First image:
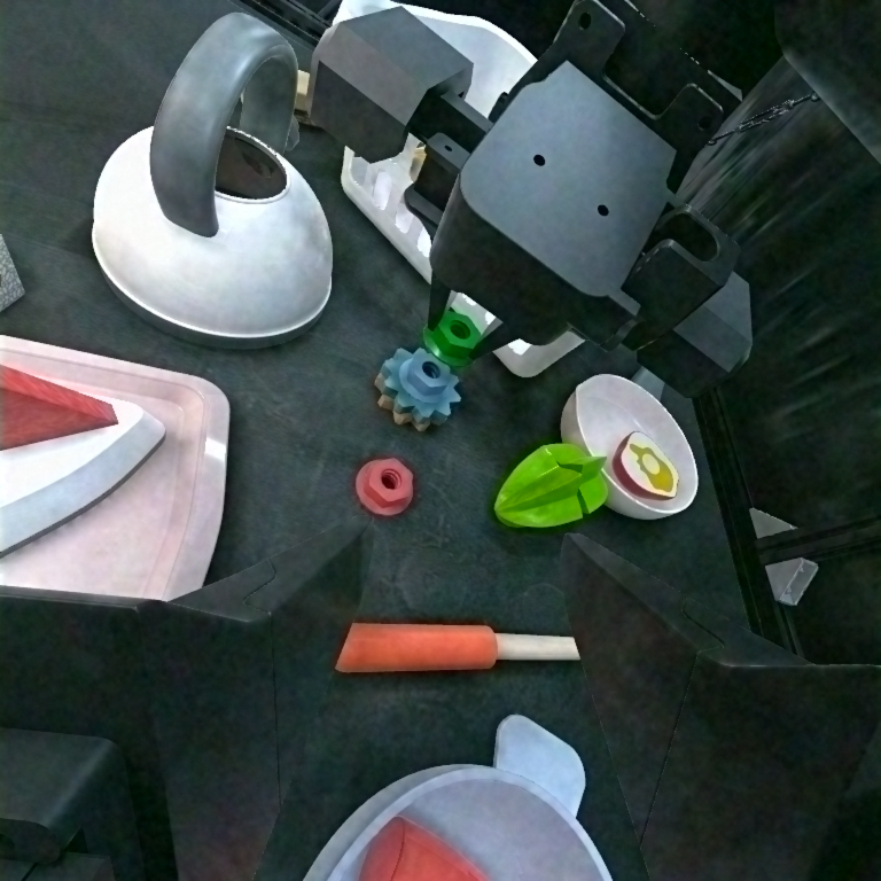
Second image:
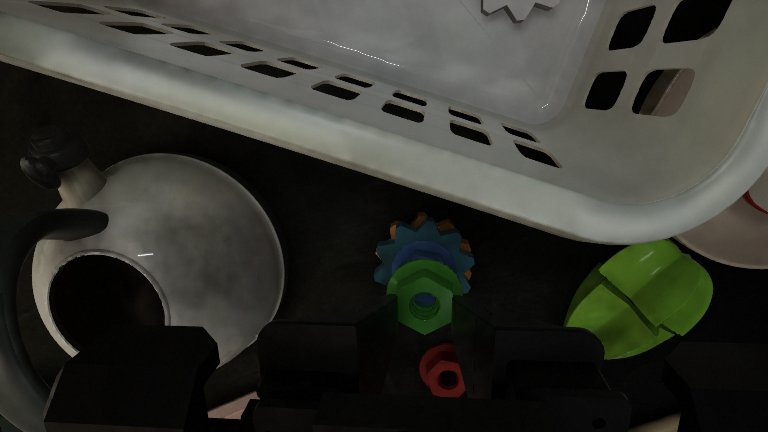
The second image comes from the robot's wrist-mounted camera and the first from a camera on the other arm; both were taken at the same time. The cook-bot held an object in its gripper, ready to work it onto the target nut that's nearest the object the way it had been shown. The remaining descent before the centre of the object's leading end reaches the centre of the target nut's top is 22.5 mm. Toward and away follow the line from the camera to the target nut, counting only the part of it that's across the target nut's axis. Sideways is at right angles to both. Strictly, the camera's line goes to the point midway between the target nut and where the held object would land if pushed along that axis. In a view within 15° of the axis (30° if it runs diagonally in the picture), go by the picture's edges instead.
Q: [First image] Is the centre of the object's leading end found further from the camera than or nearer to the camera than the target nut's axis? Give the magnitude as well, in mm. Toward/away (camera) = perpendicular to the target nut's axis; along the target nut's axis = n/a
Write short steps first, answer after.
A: The first image: leading end at (450, 343), target nut at (431, 369)
The second image: leading end at (424, 293), target nut at (423, 280)
Let g be the gap along the axis, d the offset away from the first image's camera, and s the offset to the right in the first image
s ≈ 0.1 mm
In the first image it looks 18.1 mm out along the axis: 0.71 g + 0.7 d = 18.1
In the second image it looks 6.0 mm out along the axis: 0.39 g - 0.92 d + 0.04 s = 6.0
Solving: g = 22.5 mm, d = 3.0 mm
Answer: Further, 3.0 mm

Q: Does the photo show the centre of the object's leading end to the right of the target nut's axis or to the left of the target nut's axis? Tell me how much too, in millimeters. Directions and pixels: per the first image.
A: Right, 0.1 mm
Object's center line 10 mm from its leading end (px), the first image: (458, 332)
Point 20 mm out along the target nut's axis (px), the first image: (446, 348)
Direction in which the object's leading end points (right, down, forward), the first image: [-0.41, 0.45, 0.79]
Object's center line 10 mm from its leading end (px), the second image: (424, 303)
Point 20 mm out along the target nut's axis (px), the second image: (424, 297)
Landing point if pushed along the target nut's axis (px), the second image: (424, 274)
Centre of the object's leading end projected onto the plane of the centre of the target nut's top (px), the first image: (434, 366)

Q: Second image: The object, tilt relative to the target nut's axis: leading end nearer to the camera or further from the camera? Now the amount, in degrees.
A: Nearer, 1 degree

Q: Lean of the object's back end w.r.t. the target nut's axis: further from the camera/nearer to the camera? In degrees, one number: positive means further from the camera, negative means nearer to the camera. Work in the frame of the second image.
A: 1
